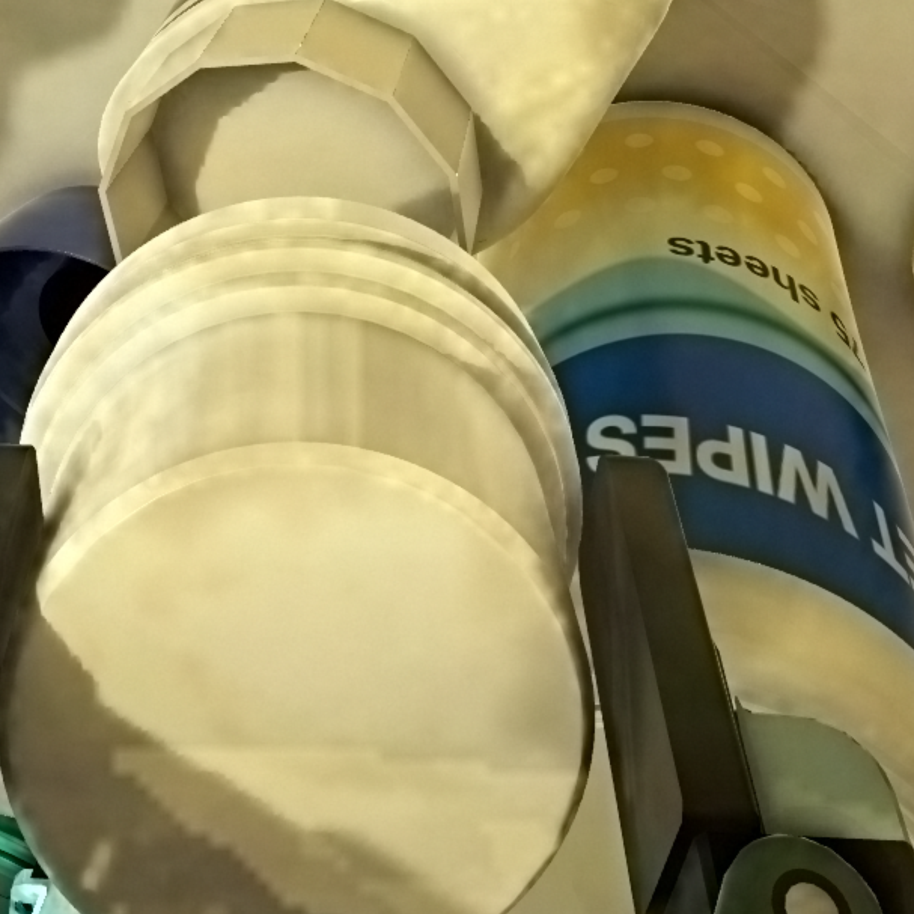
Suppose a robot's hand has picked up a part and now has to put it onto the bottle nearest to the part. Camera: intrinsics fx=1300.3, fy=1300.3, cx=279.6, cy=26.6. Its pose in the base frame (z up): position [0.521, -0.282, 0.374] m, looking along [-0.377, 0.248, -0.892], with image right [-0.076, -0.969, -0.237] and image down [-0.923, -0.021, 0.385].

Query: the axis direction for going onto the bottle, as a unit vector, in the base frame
[0.00, 0.00, -1.00]
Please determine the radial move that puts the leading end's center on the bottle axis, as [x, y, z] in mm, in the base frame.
[10.0, 11.5, 0.0]
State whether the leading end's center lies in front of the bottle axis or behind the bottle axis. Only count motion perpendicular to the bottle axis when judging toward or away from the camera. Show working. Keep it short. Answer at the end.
Leading end at [294, 437], bottle at [278, 226]
Gap along the axis ≈ 40.4 mm
Pushed straight on, it lands at [347, 280]
Its miss has a component of 24.0 px away from the viewer
Scale that way ≈ 4.83 px/mm
Offset = 24.0 / 4.83 = 5.0 mm
=> behind
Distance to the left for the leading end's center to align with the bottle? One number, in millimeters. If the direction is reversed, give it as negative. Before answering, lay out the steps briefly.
Leading end at [294, 437], bottle at [278, 226]
Gap along the axis ≈ 40.4 mm
Pushed straight on, it lands at [347, 280]
Its miss has a component of 84.3 px to the right
Scale that way ≈ 5.86 px/mm
Offset = 84.3 / 5.86 = 14.4 mm
=> 14.4
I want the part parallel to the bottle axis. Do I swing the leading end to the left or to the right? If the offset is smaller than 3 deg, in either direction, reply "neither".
right
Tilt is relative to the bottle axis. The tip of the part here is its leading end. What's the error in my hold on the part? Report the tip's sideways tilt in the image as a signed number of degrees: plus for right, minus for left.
-7°
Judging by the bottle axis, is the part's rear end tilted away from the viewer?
no
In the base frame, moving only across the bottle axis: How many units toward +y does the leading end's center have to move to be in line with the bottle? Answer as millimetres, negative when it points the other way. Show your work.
Move to the right ≈ -14.4 mm, along [-0.38, -0.93, 0.00]
Move away from the viewer ≈ -5.0 mm, along [-0.93, 0.38, 0.00]
y: -14.4 × -0.93 + -5.0 × 0.38 = 11.5 mm
=> 11.5
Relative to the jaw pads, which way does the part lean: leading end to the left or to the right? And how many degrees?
0 deg
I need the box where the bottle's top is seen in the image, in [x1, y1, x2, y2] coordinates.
[100, 55, 467, 381]
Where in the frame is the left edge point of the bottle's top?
[104, 154]
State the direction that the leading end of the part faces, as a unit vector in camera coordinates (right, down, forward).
[0.01, -0.14, 0.99]
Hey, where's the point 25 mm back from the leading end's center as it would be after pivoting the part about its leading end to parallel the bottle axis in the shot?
[249, 568]
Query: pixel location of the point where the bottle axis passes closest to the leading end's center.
[211, 373]
